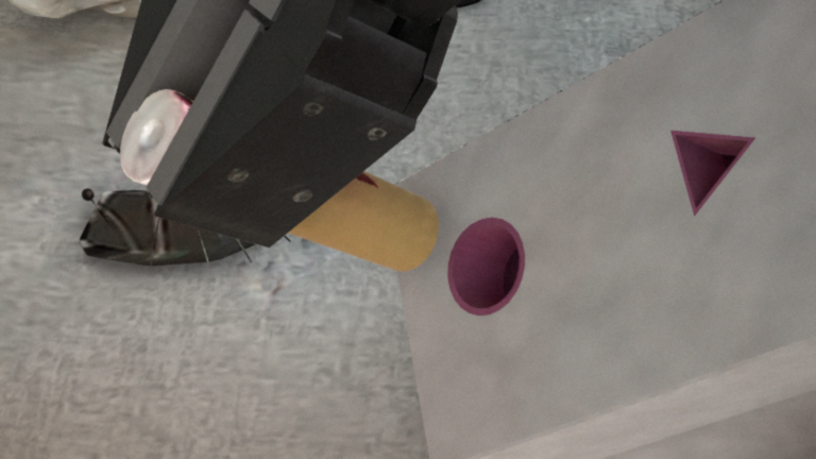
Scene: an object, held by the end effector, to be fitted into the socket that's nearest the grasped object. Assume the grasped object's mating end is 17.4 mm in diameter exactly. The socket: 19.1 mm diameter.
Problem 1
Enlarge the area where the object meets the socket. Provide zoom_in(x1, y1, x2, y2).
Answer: zoom_in(270, 110, 560, 400)
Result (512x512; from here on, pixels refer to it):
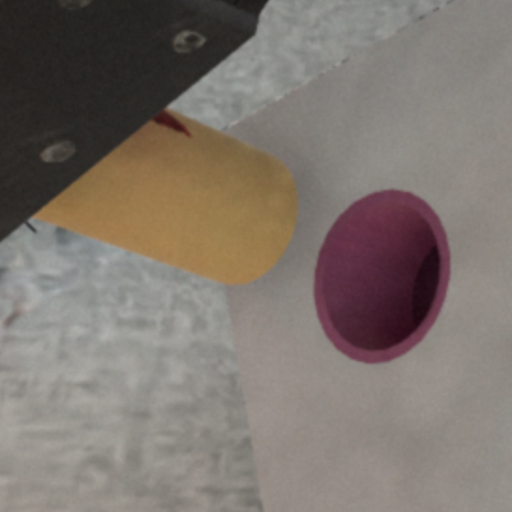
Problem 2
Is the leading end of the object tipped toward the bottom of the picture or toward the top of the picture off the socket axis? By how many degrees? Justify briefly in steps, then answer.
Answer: Leading end at (245, 218)
20 mm back along its center line: (136, 176)
If it were straight, that would be at (129, 189)
The difference has a component of 14.4 px toward the top of the picture
At about 8.53 px/mm, that's 14.4 / 8.53 = 1.7 mm
Its rear end leans asin(1.7 / 20) = 5° that way, so its leading end points toward the bottom of the picture
Answer: 5° down
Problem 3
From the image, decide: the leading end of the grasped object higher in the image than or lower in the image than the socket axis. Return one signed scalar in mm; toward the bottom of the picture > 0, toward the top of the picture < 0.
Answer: -3.0
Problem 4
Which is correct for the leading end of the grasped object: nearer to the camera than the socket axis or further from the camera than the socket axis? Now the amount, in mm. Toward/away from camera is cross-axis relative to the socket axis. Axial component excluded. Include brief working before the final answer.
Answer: Leading end at (245, 218), socket at (380, 275)
Gap along the axis ≈ 16.0 mm
Pushed straight in, it lands at (330, 239)
Its miss has a component of 57.4 px further from the camera
Scale that way ≈ 5.85 px/mm
Offset = 57.4 / 5.85 = 9.8 mm
Answer: 9.8 mm further
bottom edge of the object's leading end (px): (225, 284)
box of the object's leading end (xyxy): [193, 151, 299, 286]
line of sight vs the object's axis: 44°
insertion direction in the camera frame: [0.68, 0.17, 0.71]
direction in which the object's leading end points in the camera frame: [0.64, 0.25, 0.72]
